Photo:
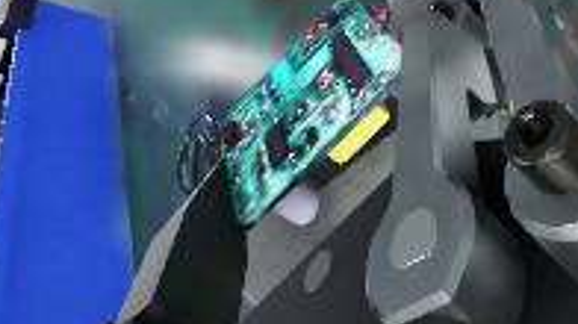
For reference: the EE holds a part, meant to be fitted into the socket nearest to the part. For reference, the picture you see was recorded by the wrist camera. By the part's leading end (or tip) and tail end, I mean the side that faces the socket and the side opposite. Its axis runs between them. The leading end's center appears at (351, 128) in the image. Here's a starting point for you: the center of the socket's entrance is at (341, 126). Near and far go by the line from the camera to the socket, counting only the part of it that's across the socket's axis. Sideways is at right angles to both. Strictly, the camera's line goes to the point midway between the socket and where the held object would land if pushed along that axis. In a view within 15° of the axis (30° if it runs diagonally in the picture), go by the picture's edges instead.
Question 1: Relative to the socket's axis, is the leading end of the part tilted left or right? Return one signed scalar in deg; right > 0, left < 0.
8
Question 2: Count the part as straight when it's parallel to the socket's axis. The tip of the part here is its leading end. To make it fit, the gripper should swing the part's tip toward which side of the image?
Left
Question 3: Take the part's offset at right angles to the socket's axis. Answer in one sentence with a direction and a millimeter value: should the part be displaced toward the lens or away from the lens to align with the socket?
It should be displaced 11.3 mm away from the lens.
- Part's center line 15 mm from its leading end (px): (319, 104)
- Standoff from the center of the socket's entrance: 7.2 mm
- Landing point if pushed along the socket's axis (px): (363, 141)
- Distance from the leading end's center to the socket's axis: 11.4 mm
